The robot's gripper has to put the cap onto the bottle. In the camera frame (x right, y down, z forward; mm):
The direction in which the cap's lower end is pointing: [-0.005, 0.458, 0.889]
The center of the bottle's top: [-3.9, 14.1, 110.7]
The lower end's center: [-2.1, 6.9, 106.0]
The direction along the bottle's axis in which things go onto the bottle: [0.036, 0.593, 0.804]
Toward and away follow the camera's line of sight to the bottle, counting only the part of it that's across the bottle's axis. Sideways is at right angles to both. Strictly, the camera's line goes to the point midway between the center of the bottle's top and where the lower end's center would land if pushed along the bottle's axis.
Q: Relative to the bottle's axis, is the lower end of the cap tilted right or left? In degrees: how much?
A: left, 1°

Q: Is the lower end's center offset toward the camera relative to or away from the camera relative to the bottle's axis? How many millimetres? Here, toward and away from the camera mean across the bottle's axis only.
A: away, 3 mm

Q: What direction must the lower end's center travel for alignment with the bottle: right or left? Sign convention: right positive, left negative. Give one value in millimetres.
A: -2

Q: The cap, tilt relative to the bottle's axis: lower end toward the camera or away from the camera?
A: away
